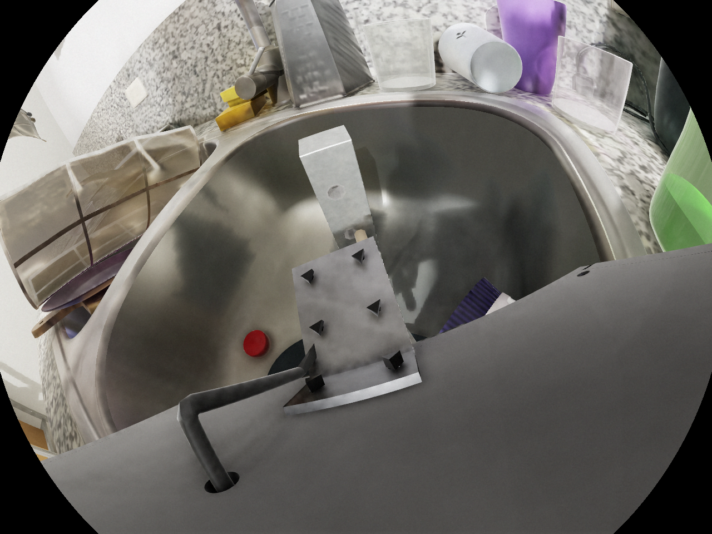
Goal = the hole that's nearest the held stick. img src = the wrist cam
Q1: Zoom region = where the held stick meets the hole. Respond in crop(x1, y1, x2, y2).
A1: crop(310, 180, 410, 280)
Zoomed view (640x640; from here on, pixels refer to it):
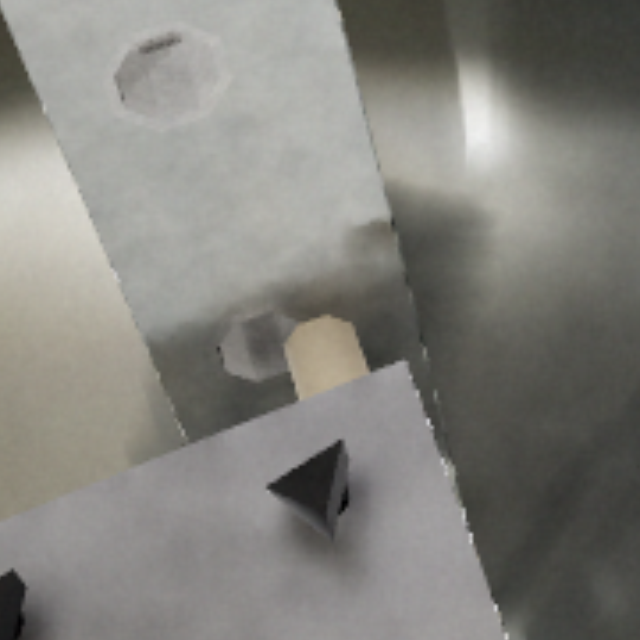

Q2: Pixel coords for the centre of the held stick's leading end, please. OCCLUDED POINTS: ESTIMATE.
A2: (320, 344)

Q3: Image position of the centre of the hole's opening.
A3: (263, 347)

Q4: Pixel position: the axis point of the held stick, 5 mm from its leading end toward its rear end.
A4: (328, 369)

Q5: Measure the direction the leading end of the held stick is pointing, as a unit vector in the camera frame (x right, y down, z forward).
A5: [-0.20, -0.75, 0.63]

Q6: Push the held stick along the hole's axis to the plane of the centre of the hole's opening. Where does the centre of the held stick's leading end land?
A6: (313, 320)

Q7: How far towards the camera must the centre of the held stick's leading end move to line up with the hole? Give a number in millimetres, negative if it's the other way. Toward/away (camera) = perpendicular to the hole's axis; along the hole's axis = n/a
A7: -2.3

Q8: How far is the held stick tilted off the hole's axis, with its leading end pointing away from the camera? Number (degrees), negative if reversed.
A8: 0

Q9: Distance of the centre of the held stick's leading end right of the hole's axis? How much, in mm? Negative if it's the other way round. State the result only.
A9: 8.0

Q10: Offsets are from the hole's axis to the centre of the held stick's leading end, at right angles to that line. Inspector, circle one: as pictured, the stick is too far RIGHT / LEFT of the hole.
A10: Right
